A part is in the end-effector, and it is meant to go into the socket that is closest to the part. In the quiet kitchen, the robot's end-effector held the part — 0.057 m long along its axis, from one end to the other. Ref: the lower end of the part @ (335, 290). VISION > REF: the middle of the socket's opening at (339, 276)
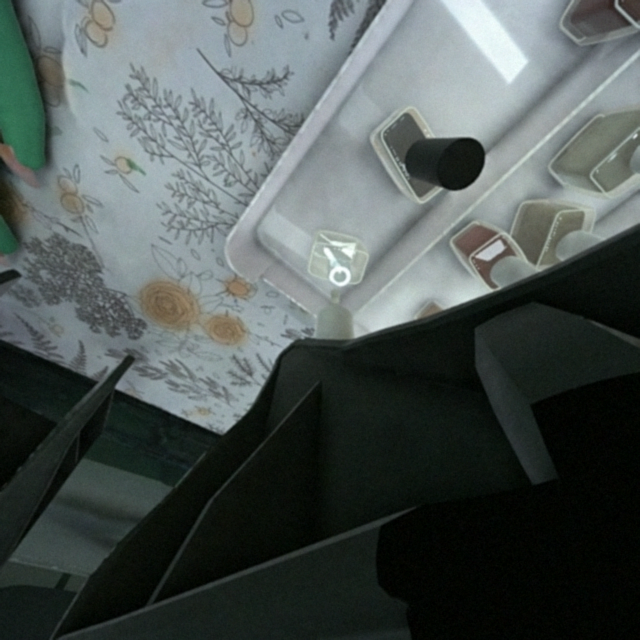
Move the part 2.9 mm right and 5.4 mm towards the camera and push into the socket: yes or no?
No. Tilt the part's rear end 3° right, pivoting on its leading end. Then make that move, and slide it straight in.
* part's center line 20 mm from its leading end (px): (335, 312)
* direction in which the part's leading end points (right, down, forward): [0.06, -0.56, 0.83]
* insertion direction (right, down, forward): [0.00, -0.53, 0.85]
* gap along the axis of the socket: 3.0 mm
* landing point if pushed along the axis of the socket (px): (335, 287)
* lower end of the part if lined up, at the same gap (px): (340, 279)
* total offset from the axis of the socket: 6.1 mm
